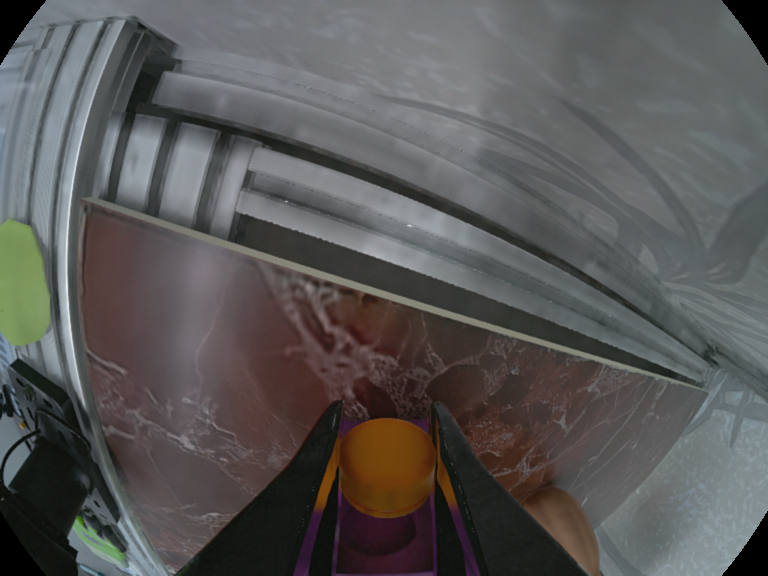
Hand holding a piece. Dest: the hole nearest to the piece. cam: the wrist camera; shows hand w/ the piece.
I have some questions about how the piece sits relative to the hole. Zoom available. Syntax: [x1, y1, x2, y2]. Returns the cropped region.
[290, 386, 480, 576]
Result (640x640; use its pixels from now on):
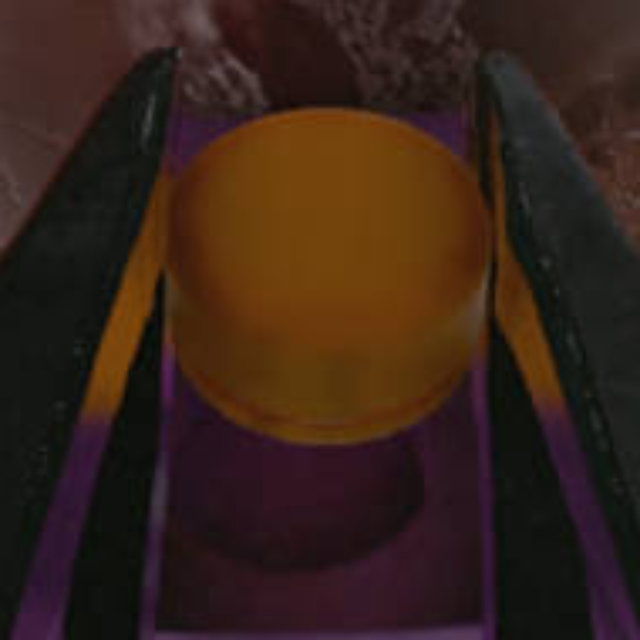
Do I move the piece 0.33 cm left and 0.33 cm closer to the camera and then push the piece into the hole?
Yes. It's already straight, so go ahead.
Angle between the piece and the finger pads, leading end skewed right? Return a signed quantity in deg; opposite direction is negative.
-1
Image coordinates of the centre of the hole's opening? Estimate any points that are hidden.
(293, 453)
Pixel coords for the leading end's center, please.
(325, 319)
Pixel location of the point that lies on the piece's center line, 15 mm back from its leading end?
(327, 226)
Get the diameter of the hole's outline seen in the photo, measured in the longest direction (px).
279 px
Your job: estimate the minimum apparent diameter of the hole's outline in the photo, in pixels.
225 px
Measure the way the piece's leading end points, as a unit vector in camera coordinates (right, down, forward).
[-0.01, 0.95, 0.31]
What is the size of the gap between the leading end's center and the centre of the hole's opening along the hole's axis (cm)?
2.47 cm
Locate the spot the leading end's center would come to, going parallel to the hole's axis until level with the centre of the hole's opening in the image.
(322, 429)
